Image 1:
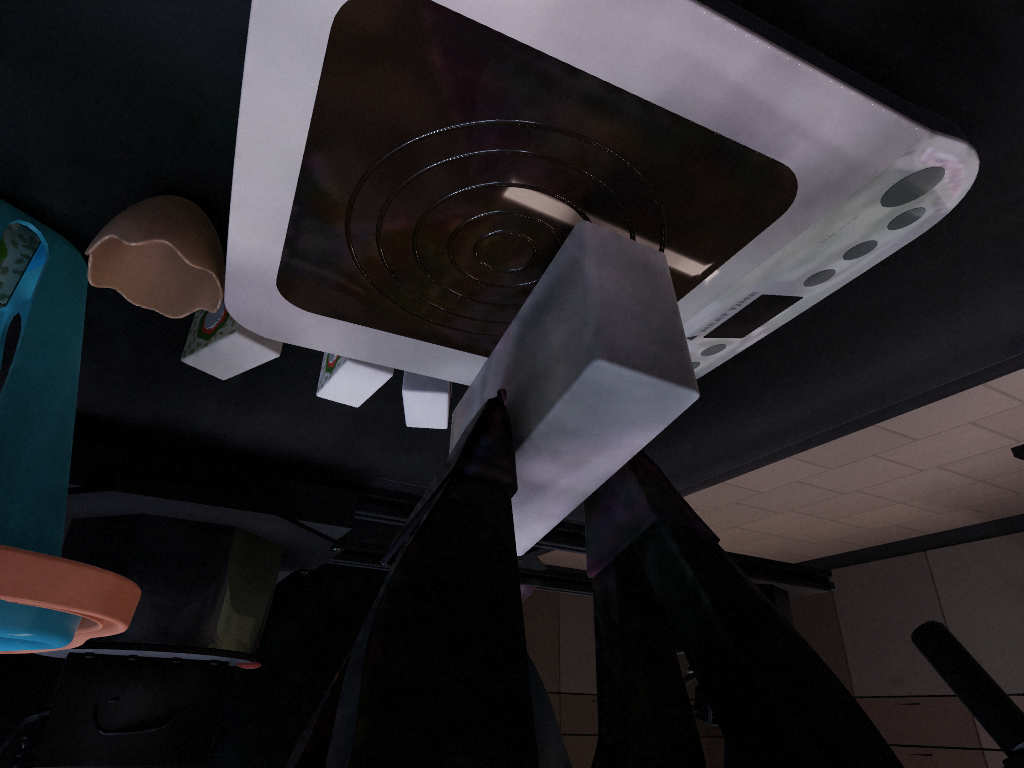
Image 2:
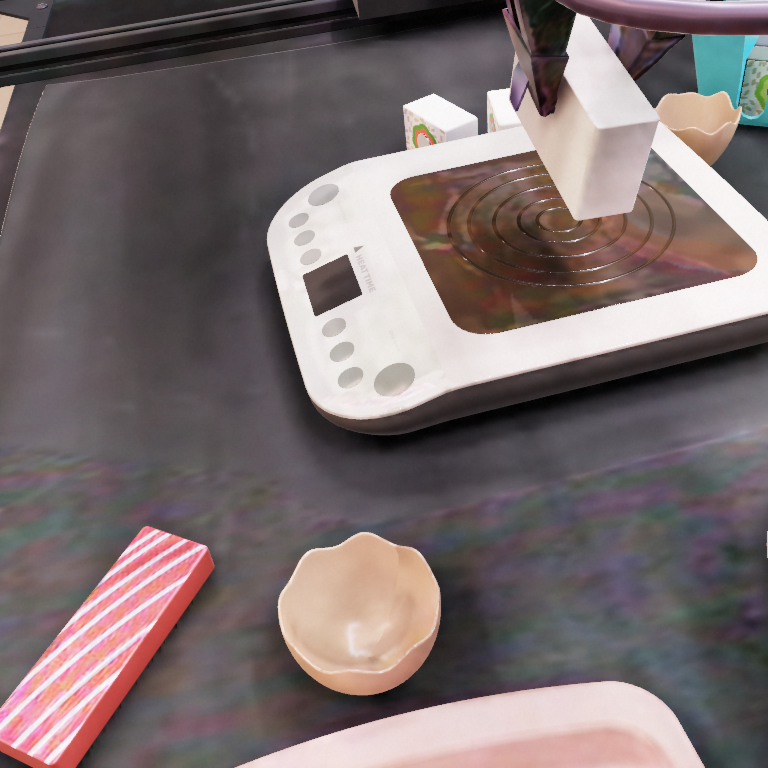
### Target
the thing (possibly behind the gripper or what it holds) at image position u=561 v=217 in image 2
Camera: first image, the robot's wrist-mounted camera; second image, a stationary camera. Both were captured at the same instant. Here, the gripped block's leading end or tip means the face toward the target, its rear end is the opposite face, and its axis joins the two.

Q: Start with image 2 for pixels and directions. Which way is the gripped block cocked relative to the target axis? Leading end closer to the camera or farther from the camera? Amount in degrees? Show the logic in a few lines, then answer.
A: If it were straight, the gripped block would be seen about 61° from end-on
It's seen about 53° from end-on
Its rear end leans 61 - 53 = 8° closer to the camera, so its leading end points farther from the camera
=> farther, 8 deg
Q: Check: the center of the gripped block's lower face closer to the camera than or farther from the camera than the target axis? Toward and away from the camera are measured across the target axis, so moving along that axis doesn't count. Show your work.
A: Image 2: leading end at [566, 152], target at [561, 217]
Image 1: leading end at [544, 344], target at [499, 254]
Let g be the gap along the axis, d the offset away from image 2's camera, and s the offset to the right in image 2
s ≈ 1.2 mm
In image 2 it looks 22.2 mm out along the axis: 0.84 g + 0.54 d = 22.2
In image 1 it looks 11.3 mm across the axis (right is positive): -0.71 d - 0.7 s = 11.3
Solving: g = 37.4 mm, d = -17.1 mm
=> closer
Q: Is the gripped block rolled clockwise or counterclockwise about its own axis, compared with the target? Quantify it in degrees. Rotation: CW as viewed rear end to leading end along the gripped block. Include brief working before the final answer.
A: Across its leading end, its midline runs from [538, 156] to [594, 148]
Matched to the target, that would run from [538, 156] to [594, 148]
So it's rolled about 0°
=> 0 deg
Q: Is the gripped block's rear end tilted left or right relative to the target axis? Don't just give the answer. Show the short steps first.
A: Leading end at [566, 152]
30 mm back along its center line: [582, 77]
If it were straight, that would be at [569, 69]
The difference has a component of 13.2 px right
At about 3.14 px/mm, that's 13.2 / 3.14 = 4.2 mm
Its rear end leans asin(4.2 / 30) = 8° that way, so its leading end points left
=> right
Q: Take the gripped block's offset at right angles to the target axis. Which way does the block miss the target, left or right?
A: right
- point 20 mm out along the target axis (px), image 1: [497, 313]
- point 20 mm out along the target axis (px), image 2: [562, 171]
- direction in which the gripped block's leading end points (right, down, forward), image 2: [-0.01, 0.61, 0.79]
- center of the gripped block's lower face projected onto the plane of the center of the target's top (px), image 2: [563, 241]
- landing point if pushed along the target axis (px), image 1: [544, 224]
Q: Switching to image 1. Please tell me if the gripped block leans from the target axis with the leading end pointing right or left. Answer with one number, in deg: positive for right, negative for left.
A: -1
